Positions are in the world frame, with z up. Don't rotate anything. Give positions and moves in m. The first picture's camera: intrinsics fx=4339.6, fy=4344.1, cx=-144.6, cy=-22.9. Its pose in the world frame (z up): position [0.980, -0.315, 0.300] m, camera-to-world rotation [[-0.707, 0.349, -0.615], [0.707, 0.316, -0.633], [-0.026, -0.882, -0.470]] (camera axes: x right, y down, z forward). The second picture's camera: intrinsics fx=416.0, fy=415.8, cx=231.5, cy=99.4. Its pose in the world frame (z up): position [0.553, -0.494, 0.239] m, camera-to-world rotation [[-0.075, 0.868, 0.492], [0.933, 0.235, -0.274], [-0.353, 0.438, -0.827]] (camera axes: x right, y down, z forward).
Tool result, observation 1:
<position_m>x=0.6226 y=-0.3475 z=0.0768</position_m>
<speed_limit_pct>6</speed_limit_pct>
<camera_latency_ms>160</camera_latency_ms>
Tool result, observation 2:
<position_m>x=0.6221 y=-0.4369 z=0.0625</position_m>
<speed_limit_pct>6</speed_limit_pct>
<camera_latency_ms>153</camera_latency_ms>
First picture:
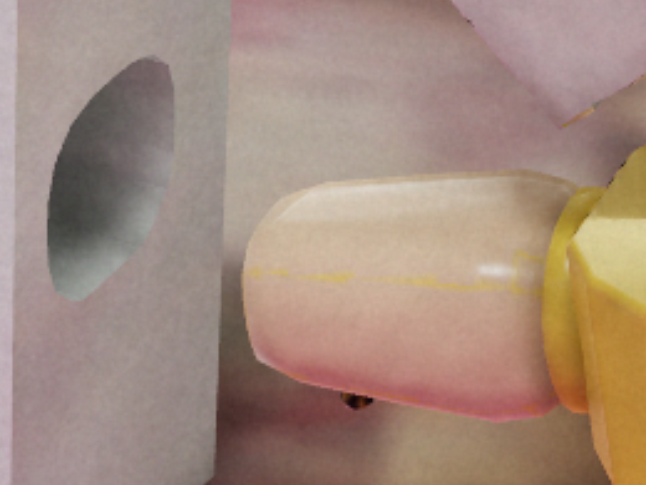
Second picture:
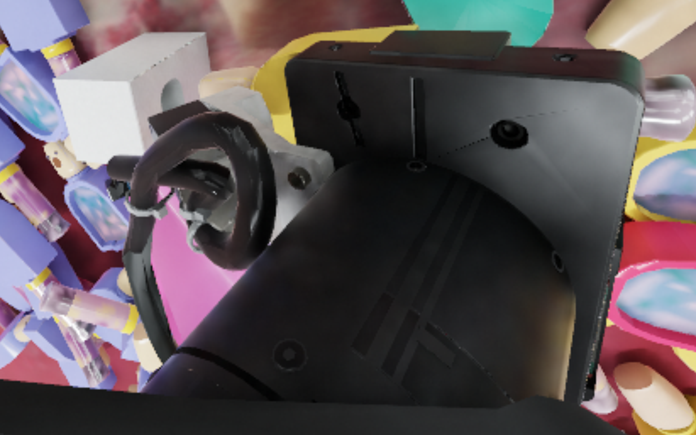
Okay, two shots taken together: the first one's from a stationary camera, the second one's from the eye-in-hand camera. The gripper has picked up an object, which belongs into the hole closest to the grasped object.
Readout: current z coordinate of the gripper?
0.0625

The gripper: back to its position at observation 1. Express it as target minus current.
x=0.0005 y=0.0894 z=0.0143

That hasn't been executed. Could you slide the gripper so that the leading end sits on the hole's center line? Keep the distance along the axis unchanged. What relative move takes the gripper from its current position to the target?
x=0.0041 y=0.0009 z=0.0098
